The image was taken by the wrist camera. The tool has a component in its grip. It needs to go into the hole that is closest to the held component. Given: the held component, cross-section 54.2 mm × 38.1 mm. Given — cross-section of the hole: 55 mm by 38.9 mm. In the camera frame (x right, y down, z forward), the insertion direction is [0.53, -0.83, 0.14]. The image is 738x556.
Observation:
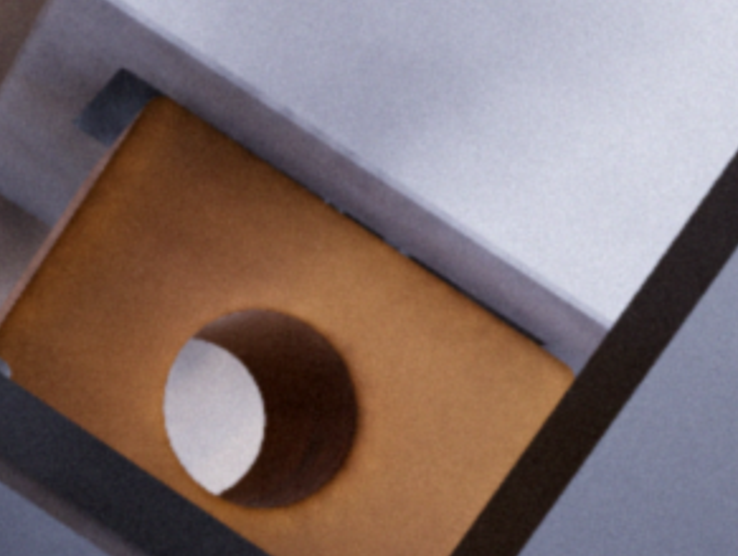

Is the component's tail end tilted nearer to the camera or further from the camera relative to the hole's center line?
Nearer

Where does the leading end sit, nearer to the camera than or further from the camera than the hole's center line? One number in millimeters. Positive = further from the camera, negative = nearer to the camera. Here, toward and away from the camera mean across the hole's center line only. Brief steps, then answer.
Leading end at (318,253), hole at (287,223)
Gap along the axis ≈ 1.7 mm
Pushed straight in, it lands at (326,241)
Its miss has a component of 4.6 px nearer to the camera
Scale that way ≈ 1.92 px/mm
Offset = 4.6 / 1.92 = 2.4 mm
So: -2.4

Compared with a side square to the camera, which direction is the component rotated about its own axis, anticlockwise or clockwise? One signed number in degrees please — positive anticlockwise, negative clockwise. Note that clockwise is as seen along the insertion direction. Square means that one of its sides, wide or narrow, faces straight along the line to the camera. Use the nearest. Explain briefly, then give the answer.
Across its leading end, its midline runs from (127,124) to (510,383)
Square to the camera, that would run from (123,135) to (524,378)
So it's rolled about 10° clockwise
So: -10

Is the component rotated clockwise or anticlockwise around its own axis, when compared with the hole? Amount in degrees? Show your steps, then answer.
Across its leading end, its midline runs from (127,124) to (510,383)
Matched to the hole, that would run from (128,123) to (507,383)
So it's rolled about 2° anticlockwise
So: 2 deg anticlockwise

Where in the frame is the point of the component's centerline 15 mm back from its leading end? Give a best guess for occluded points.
(252,360)

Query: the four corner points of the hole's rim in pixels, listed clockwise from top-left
(122,66), (549,345), (420,351), (71,123)

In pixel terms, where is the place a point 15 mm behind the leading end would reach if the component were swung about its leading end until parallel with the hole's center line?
(253,362)
